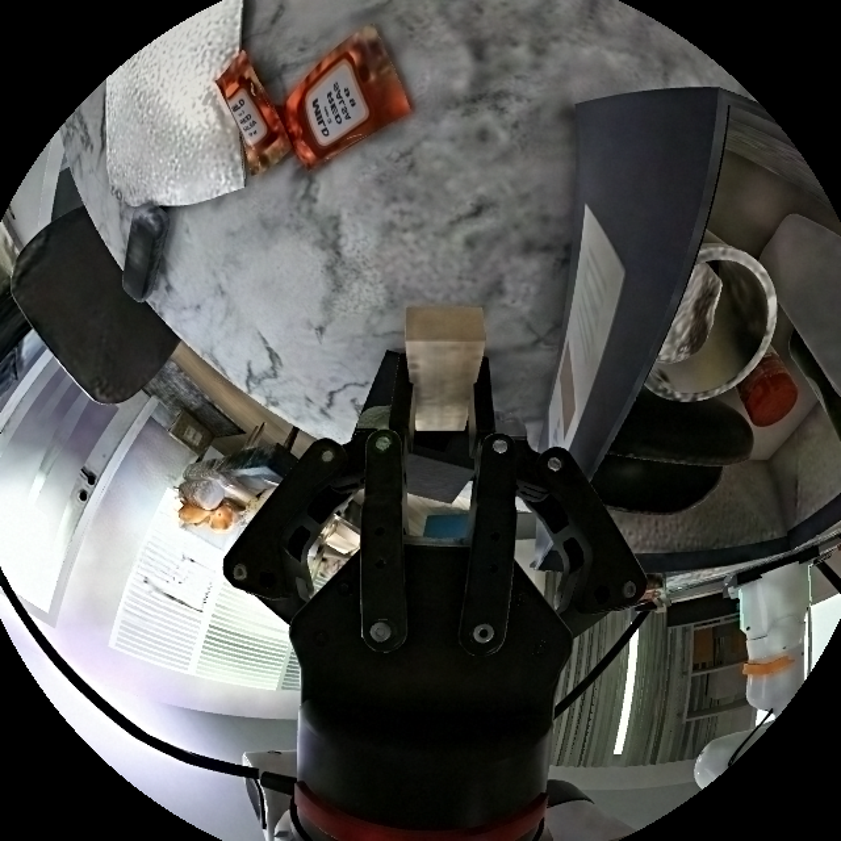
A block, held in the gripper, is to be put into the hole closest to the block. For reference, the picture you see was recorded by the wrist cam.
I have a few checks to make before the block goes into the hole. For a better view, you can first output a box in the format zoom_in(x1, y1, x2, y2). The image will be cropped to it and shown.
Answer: zoom_in(320, 240, 610, 530)
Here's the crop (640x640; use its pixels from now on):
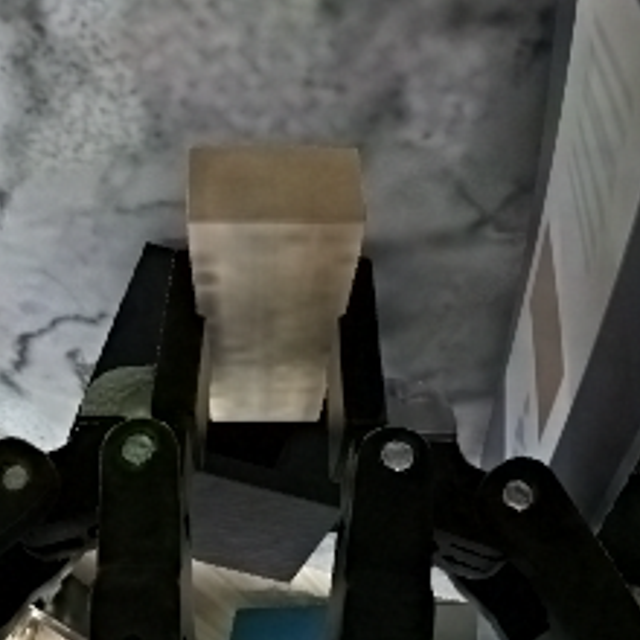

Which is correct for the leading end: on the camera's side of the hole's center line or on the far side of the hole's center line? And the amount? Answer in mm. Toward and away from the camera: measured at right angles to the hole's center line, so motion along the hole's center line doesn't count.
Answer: camera's side, 6 mm

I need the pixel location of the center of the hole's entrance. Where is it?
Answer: [242, 432]

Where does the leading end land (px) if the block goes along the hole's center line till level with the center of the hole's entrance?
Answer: [240, 452]

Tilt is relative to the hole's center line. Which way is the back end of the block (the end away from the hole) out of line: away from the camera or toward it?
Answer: Toward it

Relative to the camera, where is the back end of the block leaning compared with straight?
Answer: Toward the camera

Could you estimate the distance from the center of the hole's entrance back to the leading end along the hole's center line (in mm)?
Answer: 28 mm

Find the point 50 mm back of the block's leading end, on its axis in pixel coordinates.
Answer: [270, 276]

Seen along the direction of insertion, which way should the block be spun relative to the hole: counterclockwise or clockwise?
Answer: It should be spun clockwise.

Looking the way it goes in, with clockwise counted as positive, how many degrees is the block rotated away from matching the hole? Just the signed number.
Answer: -11

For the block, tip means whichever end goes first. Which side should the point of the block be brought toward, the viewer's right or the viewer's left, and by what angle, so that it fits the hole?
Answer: The viewer's left, 7°

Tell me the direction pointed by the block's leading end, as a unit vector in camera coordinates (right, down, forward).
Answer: [0.03, 0.39, 0.92]

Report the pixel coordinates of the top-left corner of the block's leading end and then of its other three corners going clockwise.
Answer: [211, 364], [316, 364], [318, 421], [210, 421]

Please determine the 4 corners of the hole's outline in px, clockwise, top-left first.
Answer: [199, 394], [296, 420], [287, 473], [185, 445]

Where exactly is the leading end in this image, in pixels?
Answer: [264, 392]

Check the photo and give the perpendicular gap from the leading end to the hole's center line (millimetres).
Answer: 6 mm
